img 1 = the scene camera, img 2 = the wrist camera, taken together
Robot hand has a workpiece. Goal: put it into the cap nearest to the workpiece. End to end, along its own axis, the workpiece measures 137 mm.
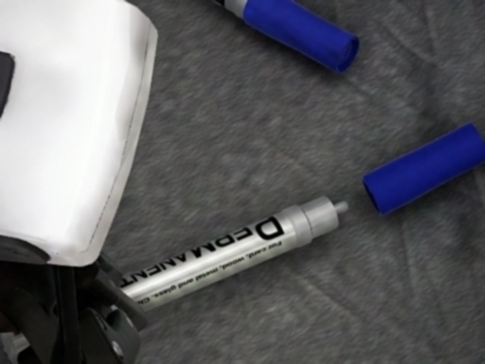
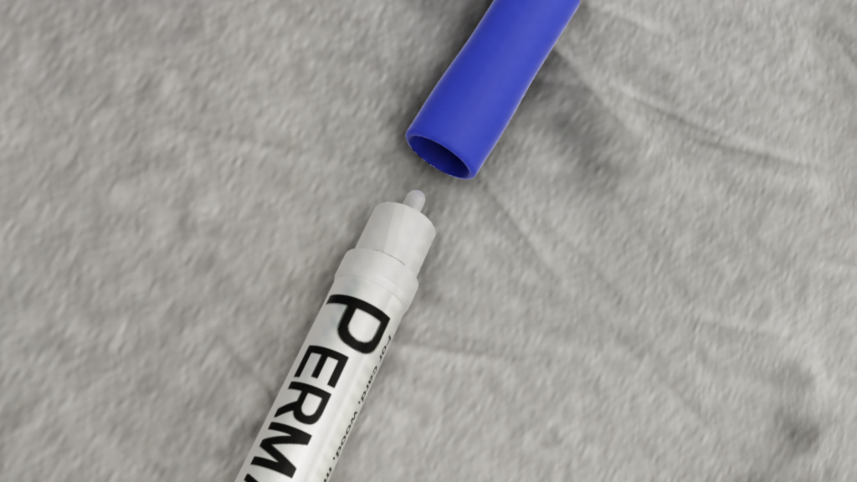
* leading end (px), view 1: [348, 204]
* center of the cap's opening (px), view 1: [371, 196]
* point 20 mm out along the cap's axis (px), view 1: [323, 221]
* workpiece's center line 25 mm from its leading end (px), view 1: [288, 229]
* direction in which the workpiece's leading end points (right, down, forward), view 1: [0.88, -0.36, 0.30]
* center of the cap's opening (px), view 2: [439, 157]
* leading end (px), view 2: [419, 191]
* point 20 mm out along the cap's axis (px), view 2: [387, 238]
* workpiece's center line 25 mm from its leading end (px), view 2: [369, 296]
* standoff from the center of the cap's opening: 9.2 mm
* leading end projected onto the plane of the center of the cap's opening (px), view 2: [443, 154]
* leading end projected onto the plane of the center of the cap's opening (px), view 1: [370, 193]

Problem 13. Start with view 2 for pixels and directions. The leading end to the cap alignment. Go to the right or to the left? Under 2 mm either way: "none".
none

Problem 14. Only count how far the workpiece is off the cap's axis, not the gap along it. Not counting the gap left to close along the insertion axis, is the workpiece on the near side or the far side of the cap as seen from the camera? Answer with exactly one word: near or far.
near

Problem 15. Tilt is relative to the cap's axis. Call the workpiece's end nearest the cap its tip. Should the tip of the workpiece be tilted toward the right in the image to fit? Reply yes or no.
yes

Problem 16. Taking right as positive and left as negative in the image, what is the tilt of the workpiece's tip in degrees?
-6°

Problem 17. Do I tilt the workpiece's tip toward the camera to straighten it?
Yes.

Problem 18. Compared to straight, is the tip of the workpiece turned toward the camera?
No

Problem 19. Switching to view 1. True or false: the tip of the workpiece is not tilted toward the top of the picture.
True
